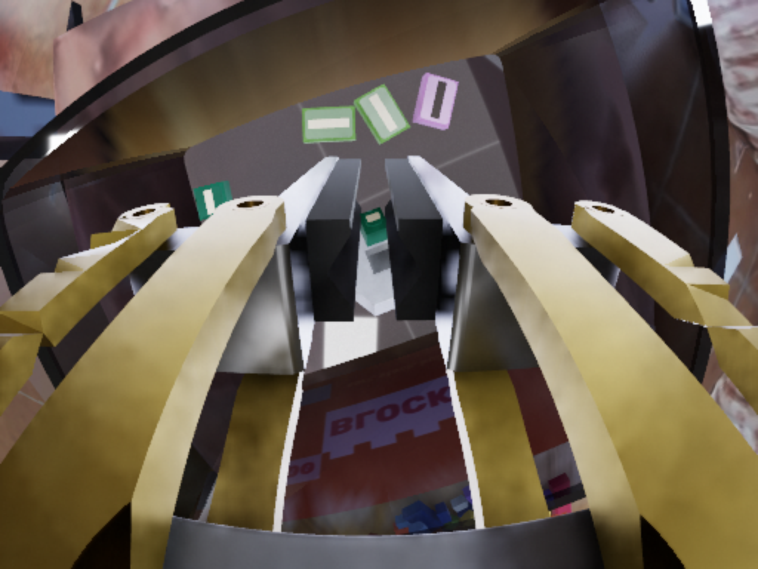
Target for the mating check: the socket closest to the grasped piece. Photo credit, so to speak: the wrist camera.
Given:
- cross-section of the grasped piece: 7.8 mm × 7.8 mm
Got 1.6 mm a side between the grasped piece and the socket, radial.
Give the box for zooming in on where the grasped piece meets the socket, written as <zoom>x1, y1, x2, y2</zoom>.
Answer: <zoom>300, 160, 450, 310</zoom>
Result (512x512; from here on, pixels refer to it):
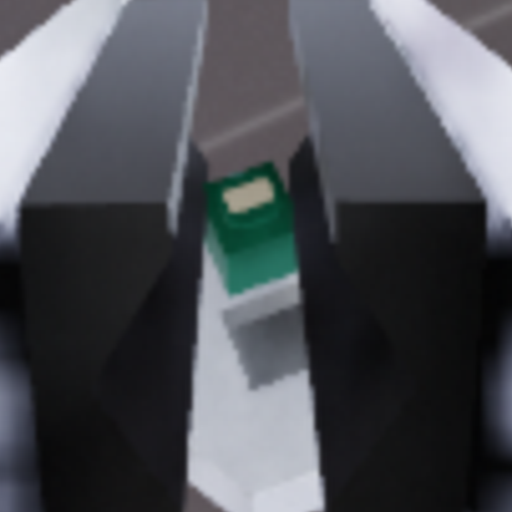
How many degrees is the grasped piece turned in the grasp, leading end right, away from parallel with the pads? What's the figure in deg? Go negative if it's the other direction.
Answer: +1
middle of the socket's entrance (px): [277, 334]
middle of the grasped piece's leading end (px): [250, 251]
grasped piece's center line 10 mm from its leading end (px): [249, 204]
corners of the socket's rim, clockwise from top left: [218, 311], [302, 280], [336, 358], [251, 390]
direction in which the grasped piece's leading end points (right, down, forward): [0.00, 0.31, 0.95]
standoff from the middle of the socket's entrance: 27.7 mm
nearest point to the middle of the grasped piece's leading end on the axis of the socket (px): [274, 236]
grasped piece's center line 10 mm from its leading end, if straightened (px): [247, 206]
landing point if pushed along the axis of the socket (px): [257, 346]
